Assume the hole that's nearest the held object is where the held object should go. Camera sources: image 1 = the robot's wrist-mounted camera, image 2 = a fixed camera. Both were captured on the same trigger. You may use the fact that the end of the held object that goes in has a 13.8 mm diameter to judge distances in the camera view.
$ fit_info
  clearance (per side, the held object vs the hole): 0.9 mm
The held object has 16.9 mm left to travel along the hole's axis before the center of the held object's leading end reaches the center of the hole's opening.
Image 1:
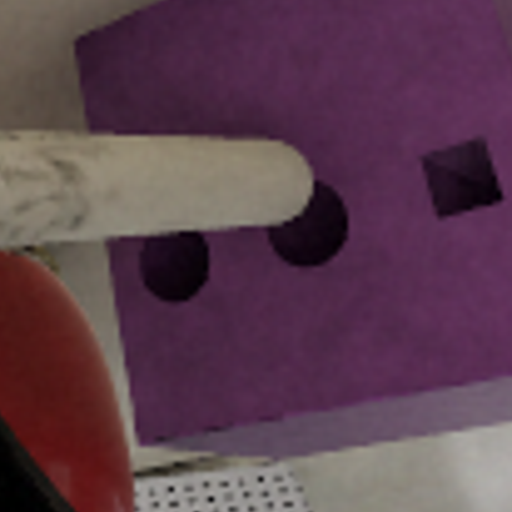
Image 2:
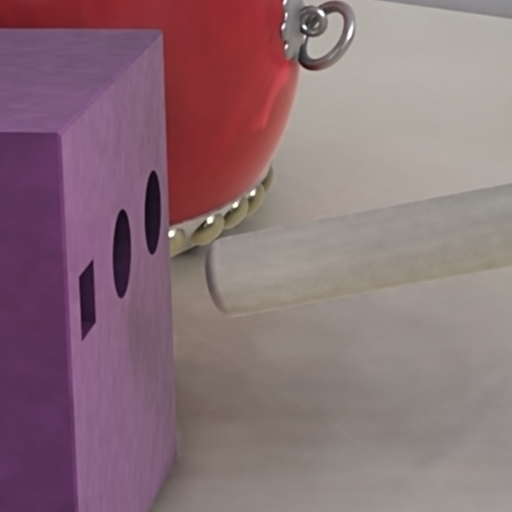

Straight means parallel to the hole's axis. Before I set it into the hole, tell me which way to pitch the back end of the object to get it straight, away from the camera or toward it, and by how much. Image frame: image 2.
Away from the camera by 6°
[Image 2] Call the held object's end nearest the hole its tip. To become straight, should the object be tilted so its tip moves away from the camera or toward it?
It should be tilted so its tip moves toward the camera.
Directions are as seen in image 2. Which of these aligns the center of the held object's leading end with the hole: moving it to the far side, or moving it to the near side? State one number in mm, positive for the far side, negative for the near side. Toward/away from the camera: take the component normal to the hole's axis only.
3.9
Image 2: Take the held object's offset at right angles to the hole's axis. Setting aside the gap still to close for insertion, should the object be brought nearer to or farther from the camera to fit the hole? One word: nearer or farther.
farther
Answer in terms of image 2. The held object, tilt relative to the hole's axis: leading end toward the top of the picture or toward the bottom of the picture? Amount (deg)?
11 degrees down
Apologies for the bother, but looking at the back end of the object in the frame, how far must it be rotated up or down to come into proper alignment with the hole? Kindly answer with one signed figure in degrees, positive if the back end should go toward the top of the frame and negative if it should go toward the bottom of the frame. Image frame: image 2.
-11°
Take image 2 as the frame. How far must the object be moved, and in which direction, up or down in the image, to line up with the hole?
4.2 mm up
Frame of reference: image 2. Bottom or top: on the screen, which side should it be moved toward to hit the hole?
top
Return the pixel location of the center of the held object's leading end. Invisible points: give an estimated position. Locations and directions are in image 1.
[277, 181]
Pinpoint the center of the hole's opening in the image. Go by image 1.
[306, 223]
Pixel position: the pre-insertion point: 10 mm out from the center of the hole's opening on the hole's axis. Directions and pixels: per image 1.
[277, 213]
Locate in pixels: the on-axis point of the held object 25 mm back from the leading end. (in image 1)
[210, 183]
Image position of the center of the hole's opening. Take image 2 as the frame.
[122, 253]
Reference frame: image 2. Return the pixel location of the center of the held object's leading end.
[213, 280]
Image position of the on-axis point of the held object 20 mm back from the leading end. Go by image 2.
[324, 259]
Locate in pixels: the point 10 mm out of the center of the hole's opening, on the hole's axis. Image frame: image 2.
[178, 254]
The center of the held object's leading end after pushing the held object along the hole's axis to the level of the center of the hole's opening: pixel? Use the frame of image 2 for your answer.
[116, 278]
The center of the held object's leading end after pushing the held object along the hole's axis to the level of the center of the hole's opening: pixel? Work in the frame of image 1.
[327, 199]
